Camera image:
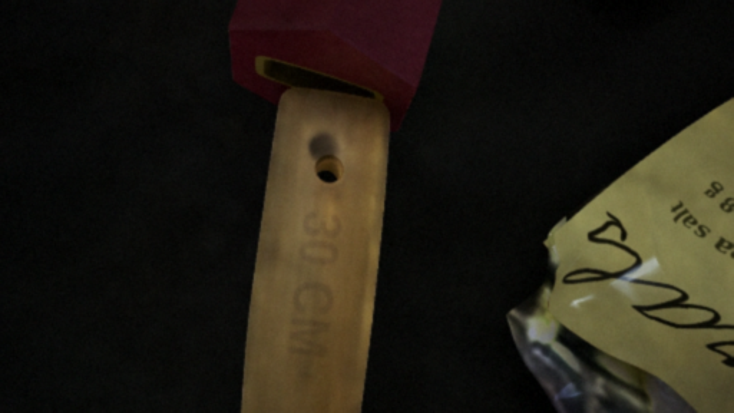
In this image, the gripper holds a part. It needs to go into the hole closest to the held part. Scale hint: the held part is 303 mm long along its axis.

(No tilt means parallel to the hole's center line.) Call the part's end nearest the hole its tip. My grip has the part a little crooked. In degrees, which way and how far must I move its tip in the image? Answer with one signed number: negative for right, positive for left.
-10°

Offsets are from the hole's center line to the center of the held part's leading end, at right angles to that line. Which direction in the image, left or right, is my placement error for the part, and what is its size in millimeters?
Right, 4.6 mm

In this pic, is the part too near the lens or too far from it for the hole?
Too far

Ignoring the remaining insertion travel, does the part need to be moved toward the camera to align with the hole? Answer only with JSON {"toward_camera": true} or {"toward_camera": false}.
{"toward_camera": true}

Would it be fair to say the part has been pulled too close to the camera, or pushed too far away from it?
pushed
